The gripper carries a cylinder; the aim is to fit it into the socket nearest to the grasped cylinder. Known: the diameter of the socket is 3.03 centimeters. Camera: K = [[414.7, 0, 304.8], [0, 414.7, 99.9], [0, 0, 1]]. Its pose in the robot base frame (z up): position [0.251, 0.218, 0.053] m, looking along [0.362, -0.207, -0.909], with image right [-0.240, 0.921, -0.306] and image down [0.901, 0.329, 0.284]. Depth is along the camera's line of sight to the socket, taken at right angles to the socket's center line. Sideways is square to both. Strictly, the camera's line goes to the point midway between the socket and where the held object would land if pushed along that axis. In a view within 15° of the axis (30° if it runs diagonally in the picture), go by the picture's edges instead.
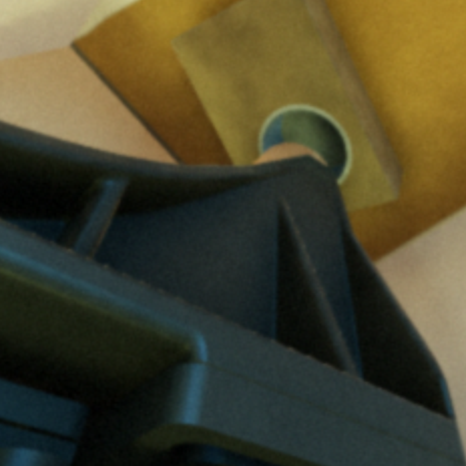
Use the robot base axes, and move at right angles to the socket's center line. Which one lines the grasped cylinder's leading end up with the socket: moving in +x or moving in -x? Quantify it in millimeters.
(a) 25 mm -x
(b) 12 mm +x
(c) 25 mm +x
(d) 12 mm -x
d
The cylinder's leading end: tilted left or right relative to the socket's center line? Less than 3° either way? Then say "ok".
ok
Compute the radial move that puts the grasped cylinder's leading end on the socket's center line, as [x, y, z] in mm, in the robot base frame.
[-11.5, 0.1, 0.0]
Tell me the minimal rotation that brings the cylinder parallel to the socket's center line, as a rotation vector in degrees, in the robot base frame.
[0, 1, 0]
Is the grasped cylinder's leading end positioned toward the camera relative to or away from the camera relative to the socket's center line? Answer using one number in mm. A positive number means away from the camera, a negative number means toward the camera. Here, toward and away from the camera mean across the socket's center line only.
11
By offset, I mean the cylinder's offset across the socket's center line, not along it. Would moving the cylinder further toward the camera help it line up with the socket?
Yes
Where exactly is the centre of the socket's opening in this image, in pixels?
(303, 151)
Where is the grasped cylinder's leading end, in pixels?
(293, 181)
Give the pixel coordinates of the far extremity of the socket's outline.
(281, 181)
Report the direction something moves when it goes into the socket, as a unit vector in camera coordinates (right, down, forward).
[0.31, -0.28, 0.91]
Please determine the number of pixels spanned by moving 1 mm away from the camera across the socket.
2.5
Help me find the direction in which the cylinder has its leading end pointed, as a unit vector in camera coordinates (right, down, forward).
[0.31, -0.27, 0.91]
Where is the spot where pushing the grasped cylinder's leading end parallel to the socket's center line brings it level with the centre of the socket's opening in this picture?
(295, 179)
